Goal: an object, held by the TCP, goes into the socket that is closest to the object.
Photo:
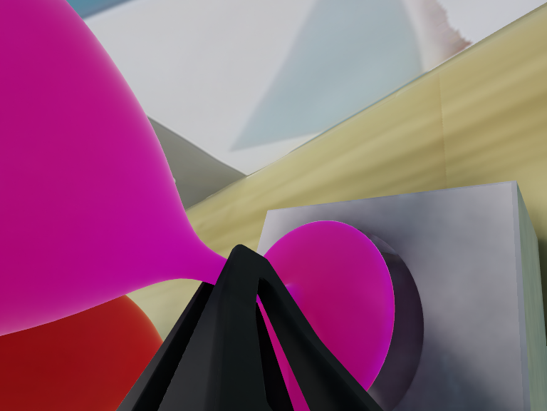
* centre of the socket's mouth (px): [323, 315]
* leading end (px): [303, 307]
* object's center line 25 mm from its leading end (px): [258, 288]
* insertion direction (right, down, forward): [0.67, 0.42, 0.61]
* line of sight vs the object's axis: 42°
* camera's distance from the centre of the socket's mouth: 13.5 cm
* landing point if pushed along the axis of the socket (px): [320, 314]
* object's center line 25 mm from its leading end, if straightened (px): [259, 292]

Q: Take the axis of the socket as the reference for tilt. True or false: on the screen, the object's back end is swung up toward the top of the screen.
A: True

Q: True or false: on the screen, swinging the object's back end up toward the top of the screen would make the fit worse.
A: True

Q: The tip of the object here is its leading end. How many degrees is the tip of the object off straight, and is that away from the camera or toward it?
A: 3°, toward the camera

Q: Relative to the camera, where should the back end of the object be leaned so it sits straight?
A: Toward the camera

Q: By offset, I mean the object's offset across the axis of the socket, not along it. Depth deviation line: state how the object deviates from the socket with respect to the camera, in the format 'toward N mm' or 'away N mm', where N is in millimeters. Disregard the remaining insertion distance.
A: away 1.6 mm

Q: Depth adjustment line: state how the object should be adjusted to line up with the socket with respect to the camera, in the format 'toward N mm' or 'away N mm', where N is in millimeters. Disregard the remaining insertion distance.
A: toward 1.6 mm
